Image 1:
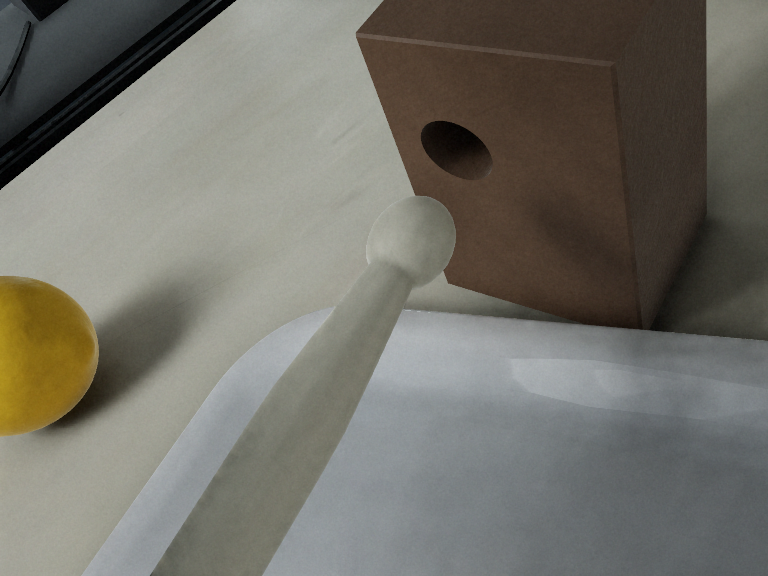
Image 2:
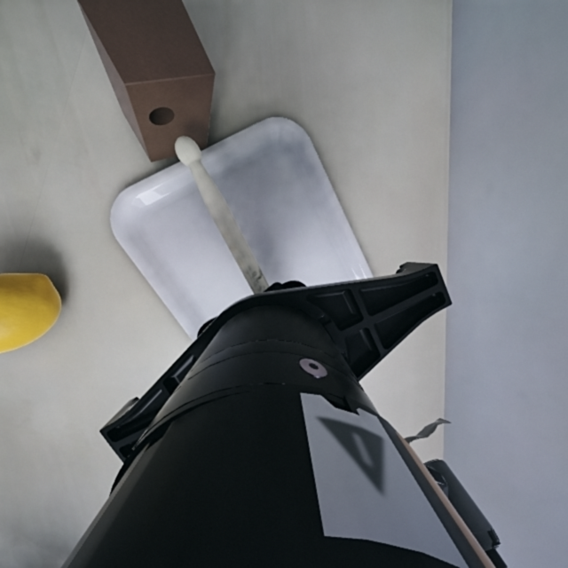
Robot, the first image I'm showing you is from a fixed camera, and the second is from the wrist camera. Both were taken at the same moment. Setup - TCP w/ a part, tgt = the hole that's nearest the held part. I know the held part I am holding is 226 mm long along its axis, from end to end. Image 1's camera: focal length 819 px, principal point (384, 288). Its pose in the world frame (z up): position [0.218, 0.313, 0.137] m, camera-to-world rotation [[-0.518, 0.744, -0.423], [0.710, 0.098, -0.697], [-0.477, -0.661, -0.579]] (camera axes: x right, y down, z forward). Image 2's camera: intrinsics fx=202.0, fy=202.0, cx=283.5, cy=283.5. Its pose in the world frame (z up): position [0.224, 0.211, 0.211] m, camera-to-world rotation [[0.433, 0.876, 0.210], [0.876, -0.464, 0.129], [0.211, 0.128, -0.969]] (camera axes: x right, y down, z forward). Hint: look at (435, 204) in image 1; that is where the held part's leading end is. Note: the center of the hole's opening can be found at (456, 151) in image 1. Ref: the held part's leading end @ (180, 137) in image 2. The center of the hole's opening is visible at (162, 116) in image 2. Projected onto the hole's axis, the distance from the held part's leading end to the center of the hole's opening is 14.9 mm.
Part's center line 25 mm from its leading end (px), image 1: (368, 312)
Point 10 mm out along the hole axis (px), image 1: (430, 186)
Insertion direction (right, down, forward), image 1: [0.52, -0.74, 0.42]
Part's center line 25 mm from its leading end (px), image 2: (201, 175)
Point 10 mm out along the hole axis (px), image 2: (170, 132)
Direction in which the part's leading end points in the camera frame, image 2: [-0.42, -0.86, -0.27]
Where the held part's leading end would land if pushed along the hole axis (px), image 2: (168, 114)
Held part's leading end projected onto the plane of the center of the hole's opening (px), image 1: (473, 149)
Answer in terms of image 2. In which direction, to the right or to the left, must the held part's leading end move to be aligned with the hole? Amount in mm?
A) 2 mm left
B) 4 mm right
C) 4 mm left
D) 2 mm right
C
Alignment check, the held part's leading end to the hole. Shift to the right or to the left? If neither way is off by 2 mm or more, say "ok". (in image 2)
Left
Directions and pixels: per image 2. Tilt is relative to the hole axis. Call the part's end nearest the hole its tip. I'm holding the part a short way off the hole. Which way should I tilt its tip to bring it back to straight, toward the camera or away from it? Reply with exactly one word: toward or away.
away
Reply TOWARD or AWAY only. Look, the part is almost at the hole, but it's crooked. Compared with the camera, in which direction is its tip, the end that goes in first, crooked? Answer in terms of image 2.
TOWARD
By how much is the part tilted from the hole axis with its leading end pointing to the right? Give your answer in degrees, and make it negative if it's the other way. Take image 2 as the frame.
0
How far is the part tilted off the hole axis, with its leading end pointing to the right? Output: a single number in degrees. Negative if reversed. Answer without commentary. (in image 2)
0
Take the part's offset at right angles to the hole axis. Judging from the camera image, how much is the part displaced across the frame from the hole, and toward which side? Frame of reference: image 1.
3 mm toward the right
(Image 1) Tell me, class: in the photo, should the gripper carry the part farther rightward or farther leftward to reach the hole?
It should carry it farther leftward.
